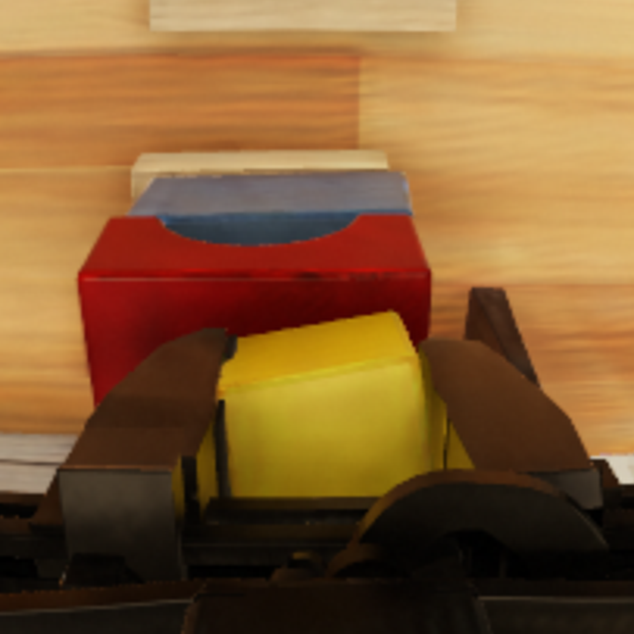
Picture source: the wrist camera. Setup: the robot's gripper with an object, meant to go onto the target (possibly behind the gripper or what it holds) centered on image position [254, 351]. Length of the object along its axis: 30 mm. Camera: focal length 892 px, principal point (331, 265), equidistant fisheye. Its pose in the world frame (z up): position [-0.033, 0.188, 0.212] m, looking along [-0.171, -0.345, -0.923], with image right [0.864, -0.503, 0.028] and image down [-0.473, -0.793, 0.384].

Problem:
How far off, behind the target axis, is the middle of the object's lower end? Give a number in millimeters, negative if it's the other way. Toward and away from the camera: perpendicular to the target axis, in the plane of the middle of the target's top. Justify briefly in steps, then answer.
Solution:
Leading end at (327, 406), target at (254, 351)
Gap along the axis ≈ 7.1 mm
Pushed straight on, it lands at (326, 385)
Its miss has a component of 32.9 px away from the viewer
Scale that way ≈ 4.98 px/mm
Offset = 32.9 / 4.98 = 6.6 mm
Answer: 6.6
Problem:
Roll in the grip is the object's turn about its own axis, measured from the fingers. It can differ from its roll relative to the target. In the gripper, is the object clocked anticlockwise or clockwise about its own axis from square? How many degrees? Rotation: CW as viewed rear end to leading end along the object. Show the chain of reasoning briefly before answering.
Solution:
Across its leading end, its midline runs from (244, 420) to (411, 392)
Square in the fingers, that would run from (242, 407) to (412, 405)
So it's rolled about 9° anticlockwise
Answer: anticlockwise, 9 degrees
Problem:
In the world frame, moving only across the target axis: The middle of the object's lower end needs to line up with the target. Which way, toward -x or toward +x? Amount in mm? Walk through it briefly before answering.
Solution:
Move to the right ≈ -12.7 mm, along [0.84, -0.54, 0.00]
Move away from the viewer ≈ -6.6 mm, along [-0.54, -0.84, 0.00]
x: -12.7 × 0.84 + -6.6 × -0.54 = -7.1 mm
Answer: -x, 7.1 mm
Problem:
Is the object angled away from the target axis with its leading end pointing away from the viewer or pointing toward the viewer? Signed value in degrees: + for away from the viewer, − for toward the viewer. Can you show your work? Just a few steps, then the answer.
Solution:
If it were straight, the object would be seen about 32° from end-on
It's seen about 17° from end-on
Its rear end leans 32 - 17 = 15° toward the viewer, so its leading end points away from the viewer
Answer: 15
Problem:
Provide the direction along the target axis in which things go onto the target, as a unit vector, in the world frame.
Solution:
[0.00, 0.00, -1.00]
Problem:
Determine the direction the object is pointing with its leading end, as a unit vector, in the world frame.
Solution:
[-0.12, -0.23, -0.97]
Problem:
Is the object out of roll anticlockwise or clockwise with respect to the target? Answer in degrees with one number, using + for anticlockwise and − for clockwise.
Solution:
9
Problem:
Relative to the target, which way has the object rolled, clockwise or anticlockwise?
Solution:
anticlockwise
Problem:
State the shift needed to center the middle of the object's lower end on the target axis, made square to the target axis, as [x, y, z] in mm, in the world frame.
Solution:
[-7.1, 12.4, 0.0]
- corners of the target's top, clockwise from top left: (73, 272), (434, 269), (425, 421), (94, 423)
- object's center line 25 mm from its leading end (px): (330, 456)
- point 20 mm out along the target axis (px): (248, 412)
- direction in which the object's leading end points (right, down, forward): [-0.02, -0.13, 0.99]
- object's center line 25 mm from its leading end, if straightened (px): (331, 496)
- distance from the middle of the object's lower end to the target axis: 14.3 mm
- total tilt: 15 degrees
